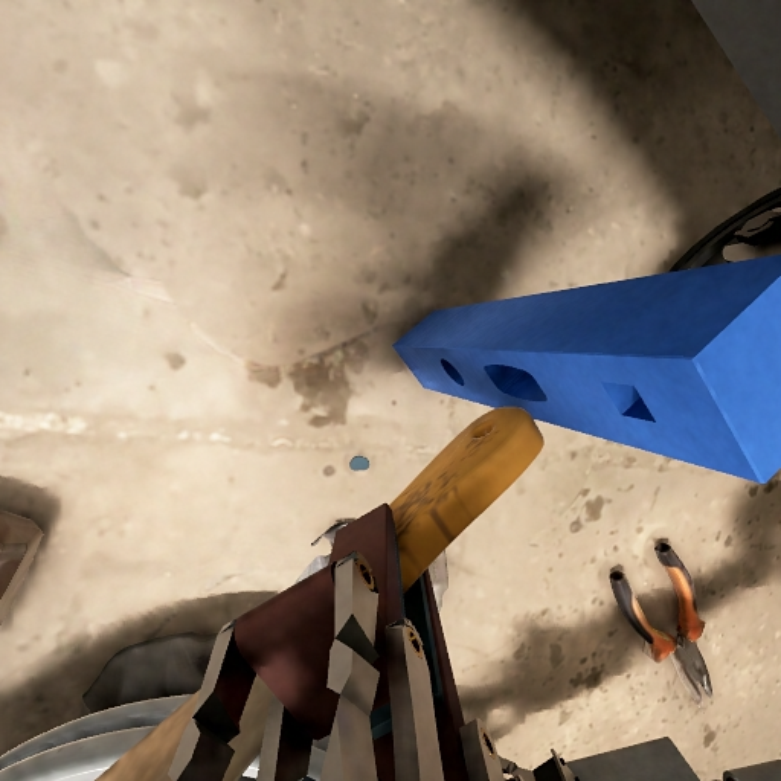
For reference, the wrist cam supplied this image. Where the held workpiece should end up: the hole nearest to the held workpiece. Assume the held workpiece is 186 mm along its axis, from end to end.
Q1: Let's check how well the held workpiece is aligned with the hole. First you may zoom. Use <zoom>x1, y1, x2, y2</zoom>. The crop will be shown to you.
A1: <zoom>290, 320, 650, 680</zoom>
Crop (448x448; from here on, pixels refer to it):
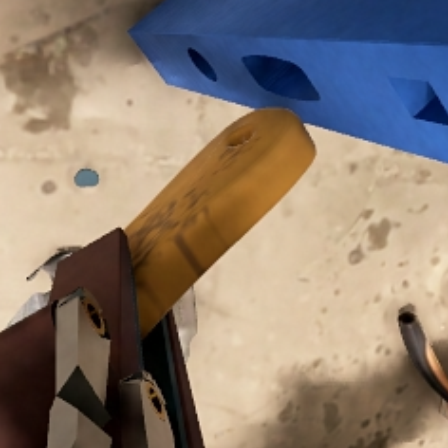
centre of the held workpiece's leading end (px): [285, 124]
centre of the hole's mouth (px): [277, 77]
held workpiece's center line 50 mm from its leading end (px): [182, 229]
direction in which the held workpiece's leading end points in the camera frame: [0.70, -0.58, 0.42]
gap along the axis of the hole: 7.6 mm
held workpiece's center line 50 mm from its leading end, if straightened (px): [169, 228]
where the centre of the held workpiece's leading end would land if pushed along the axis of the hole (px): [302, 109]

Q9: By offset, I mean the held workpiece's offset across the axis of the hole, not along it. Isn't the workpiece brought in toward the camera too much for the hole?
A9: No

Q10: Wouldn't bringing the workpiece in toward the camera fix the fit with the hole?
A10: Yes

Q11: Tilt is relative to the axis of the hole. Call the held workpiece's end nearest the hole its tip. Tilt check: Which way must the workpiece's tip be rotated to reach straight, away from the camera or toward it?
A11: The tip must be rotated 16° toward the camera.
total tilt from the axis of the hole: 16°
